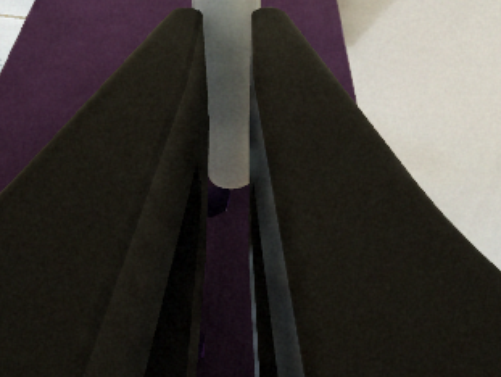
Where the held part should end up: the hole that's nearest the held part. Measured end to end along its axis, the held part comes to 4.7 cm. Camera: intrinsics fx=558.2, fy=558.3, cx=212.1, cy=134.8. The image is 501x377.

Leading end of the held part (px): (231, 187)
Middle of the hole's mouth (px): (196, 200)
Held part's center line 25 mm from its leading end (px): (227, 51)
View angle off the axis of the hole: 36.7°
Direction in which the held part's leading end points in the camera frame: [0.04, 0.62, 0.78]
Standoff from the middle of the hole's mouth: 4 mm
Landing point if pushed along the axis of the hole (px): (228, 203)
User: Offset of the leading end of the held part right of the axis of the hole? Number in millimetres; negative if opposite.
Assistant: 4
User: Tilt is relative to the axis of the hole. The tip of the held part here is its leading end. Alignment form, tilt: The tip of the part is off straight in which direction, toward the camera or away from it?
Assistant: The tip is off straight by 5.5° away from the camera.
